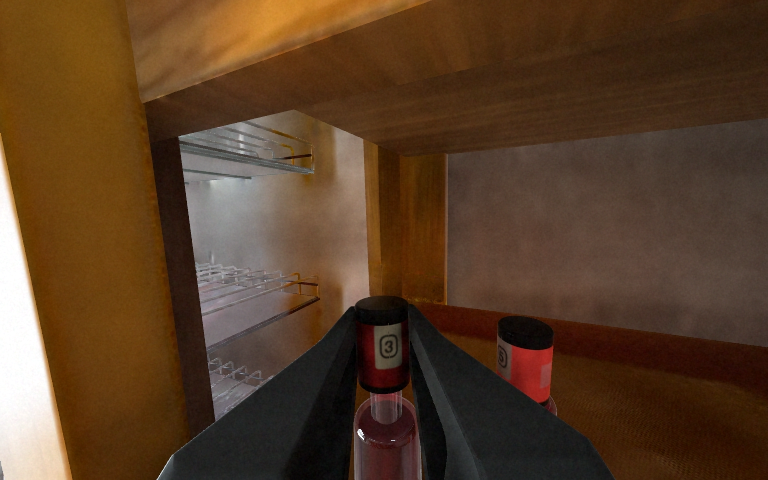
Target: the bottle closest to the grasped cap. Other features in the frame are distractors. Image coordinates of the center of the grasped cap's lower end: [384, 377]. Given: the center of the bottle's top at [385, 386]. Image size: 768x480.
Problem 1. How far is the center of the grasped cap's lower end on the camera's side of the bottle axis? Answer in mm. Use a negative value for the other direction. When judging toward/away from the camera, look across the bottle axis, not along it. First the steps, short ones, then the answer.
Lower end at [384, 377], bottle at [385, 386]
Gap along the axis ≈ 3.9 mm
Pushed straight on, it lands at [384, 386]
Its miss has a component of 0.3 px away from the camera
Scale that way ≈ 1.62 px/mm
Offset = 0.3 / 1.62 = 0.2 mm
Answer: -0.2
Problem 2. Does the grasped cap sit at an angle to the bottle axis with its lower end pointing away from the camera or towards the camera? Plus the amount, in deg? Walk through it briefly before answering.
If it were straight, the grasped cap would be seen about 55° from end-on
It's seen about 59° from end-on
Its top leans 59 - 55 = 4° away from the camera, so its lower end points towards the camera
Answer: Towards, 4°
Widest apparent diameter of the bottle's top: 31 px
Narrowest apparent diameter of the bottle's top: 21 px
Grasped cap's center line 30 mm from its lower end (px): [381, 306]
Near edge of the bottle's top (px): [386, 397]
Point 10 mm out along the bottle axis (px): [385, 364]
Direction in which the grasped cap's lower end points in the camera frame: [0.03, 1.00, 0.07]
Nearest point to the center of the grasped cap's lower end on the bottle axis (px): [385, 377]
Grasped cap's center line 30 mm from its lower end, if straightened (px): [382, 308]
